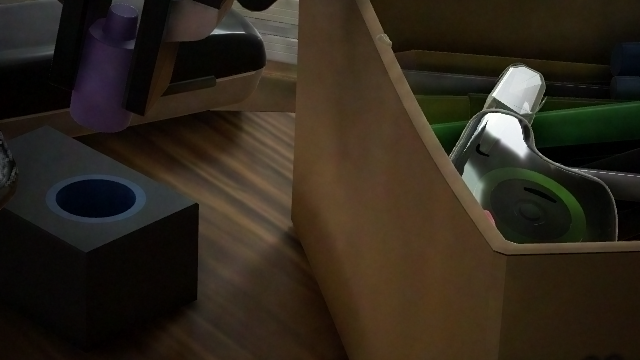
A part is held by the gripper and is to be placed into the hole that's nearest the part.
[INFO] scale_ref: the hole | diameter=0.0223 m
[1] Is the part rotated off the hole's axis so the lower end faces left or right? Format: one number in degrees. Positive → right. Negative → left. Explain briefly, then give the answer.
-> Lower end at [99, 117]
30 mm back along its center line: [121, 20]
If it were straight, that would be at [99, 16]
The difference has a component of 22.4 px right
At about 3.79 px/mm, that's 22.4 / 3.79 = 5.9 mm
Its rear end leans asin(5.9 / 30) = 11° that way, so its lower end points left
So: -11
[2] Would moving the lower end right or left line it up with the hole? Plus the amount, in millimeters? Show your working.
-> Lower end at [99, 117], hole at [95, 198]
Gap along the axis ≈ 26.8 mm
Pushed straight in, it lands at [99, 203]
Its miss has a component of 4.1 px right
Scale that way ≈ 3.63 px/mm
Offset = 4.1 / 3.63 = 1.1 mm
So: left, 1.1 mm
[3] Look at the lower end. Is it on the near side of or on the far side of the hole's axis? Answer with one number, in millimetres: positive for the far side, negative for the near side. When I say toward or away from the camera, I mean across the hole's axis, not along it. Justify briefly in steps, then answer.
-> Lower end at [99, 117], hole at [95, 198]
Gap along the axis ≈ 26.8 mm
Pushed straight in, it lands at [99, 203]
Its miss has a component of 5.4 px to the near side
Scale that way ≈ 1.75 px/mm
Offset = 5.4 / 1.75 = 3.1 mm
So: -3.1
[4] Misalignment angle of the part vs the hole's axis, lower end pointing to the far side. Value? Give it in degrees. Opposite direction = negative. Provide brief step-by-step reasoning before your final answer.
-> If it were straight, the part would be seen about 63° from end-on
It's seen about 61° from end-on
Its rear end leans 63 - 61 = 2° to the near side, so its lower end points to the far side
So: +2
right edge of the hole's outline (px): [136, 198]
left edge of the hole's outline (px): [55, 198]
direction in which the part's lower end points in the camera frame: [-0.24, 0.84, 0.49]
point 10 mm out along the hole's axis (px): [95, 166]
